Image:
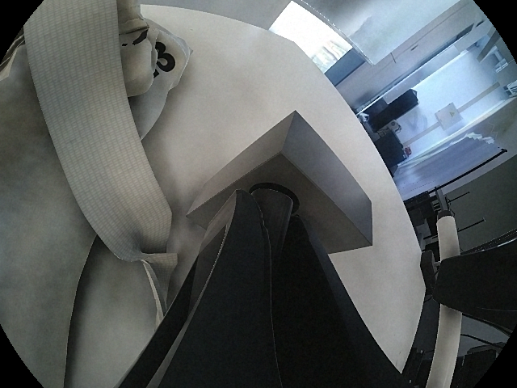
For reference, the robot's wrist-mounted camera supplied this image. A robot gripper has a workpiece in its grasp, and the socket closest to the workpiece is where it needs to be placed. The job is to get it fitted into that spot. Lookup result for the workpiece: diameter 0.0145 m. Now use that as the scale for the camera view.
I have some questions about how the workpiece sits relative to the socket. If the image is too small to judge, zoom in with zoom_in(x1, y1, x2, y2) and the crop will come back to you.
zoom_in(220, 140, 320, 240)
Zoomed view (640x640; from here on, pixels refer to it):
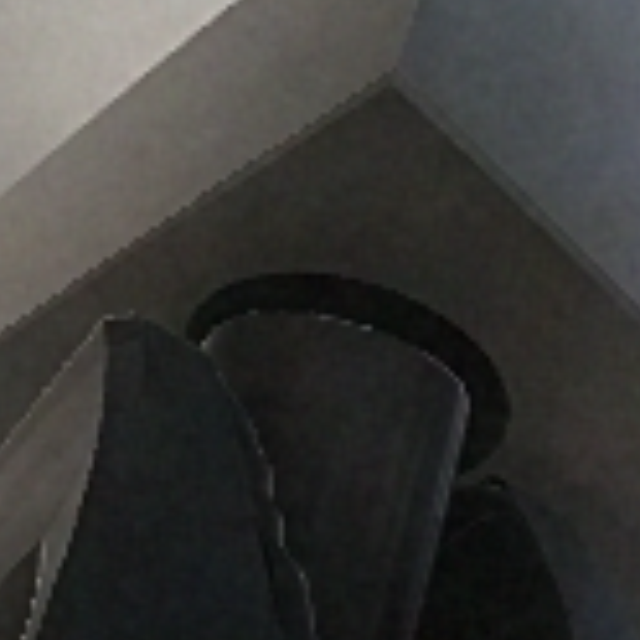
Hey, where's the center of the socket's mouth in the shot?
(343, 388)
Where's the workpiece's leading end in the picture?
(336, 379)
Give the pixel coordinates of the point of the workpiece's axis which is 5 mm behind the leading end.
(313, 465)
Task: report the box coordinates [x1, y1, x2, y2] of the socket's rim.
[183, 272, 509, 485]
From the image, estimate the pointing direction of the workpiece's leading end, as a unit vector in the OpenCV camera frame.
[0.27, -0.87, 0.42]
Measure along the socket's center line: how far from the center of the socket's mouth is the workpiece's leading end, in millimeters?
3.1 mm
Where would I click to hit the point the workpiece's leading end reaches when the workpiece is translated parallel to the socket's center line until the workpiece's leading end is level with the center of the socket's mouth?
(350, 335)
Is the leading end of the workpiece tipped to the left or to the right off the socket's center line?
Left
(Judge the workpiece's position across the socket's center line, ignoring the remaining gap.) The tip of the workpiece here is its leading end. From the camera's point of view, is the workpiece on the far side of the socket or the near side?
The near side
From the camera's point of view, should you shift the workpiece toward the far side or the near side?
The far side
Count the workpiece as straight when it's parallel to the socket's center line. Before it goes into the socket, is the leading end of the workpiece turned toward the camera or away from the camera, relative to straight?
toward
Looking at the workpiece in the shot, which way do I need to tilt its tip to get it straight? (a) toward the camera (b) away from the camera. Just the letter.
b
